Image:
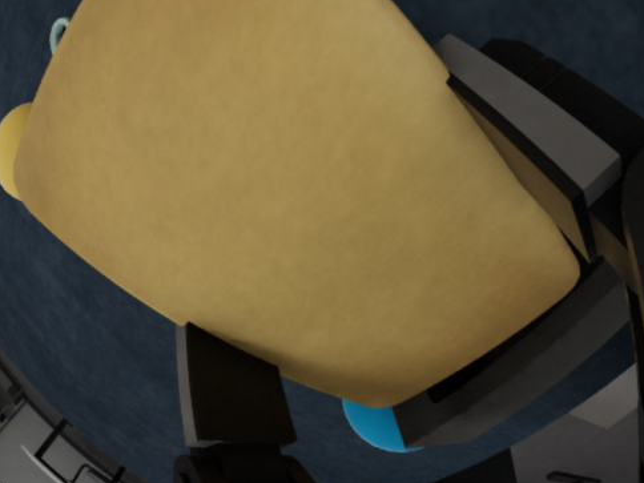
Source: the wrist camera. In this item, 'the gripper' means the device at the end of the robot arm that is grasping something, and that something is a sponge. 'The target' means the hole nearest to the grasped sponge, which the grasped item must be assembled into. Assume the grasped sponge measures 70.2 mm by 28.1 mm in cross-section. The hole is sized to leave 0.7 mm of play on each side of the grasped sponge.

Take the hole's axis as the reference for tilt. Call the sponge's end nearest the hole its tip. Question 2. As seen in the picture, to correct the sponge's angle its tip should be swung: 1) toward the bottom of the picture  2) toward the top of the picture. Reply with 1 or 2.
2

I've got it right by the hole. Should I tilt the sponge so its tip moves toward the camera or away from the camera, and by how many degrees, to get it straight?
Tip toward the camera, 3°

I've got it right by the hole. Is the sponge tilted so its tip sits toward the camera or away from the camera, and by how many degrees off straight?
Tip away from the camera, 3°

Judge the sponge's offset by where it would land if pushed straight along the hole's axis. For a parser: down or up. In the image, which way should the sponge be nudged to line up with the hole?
up

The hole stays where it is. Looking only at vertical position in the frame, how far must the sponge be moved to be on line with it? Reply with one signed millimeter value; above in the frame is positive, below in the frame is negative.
+7 mm

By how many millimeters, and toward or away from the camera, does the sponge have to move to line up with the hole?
2 mm toward the camera.
